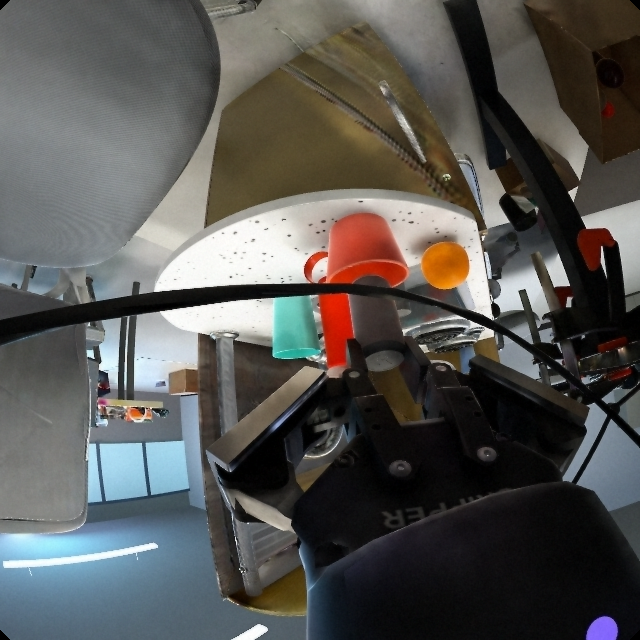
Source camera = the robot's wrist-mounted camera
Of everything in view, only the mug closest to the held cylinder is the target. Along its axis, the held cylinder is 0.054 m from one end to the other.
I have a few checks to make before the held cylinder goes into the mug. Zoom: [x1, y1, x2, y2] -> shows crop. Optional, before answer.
[250, 180, 490, 420]
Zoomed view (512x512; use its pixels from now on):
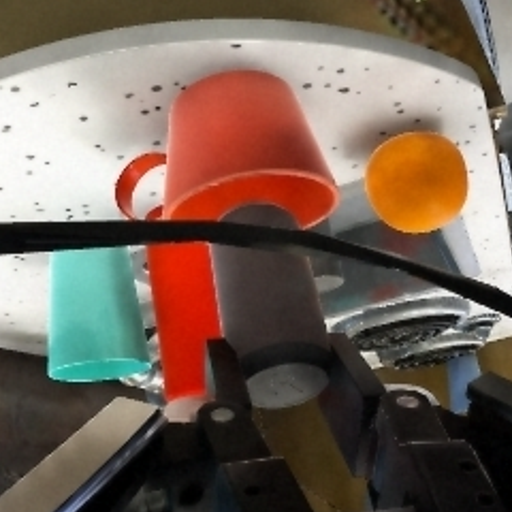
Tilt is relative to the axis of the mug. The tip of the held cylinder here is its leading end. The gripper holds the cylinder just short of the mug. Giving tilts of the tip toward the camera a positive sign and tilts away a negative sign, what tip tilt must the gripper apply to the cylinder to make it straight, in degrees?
+21°
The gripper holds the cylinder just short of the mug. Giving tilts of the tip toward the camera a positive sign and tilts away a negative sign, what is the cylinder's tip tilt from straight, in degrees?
-21°
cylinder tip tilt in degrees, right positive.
-2
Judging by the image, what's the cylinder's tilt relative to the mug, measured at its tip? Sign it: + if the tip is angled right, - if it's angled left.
-2°
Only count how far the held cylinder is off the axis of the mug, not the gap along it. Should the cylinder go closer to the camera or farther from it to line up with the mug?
Farther
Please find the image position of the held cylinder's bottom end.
(253, 228)
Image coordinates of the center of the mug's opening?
(252, 212)
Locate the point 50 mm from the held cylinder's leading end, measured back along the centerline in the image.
(281, 372)
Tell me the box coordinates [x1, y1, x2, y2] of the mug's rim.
[169, 173, 332, 243]
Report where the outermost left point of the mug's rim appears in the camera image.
(170, 226)
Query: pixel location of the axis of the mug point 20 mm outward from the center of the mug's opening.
(262, 270)
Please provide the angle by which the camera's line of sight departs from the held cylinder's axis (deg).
47 degrees
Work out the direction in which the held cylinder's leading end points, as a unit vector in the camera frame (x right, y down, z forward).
[-0.05, -0.79, 0.61]
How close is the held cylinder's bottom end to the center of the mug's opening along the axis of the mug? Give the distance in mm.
11 mm
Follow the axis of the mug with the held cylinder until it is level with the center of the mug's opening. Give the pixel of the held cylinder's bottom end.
(247, 194)
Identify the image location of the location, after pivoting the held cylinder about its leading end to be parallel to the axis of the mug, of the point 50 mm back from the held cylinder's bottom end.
(278, 395)
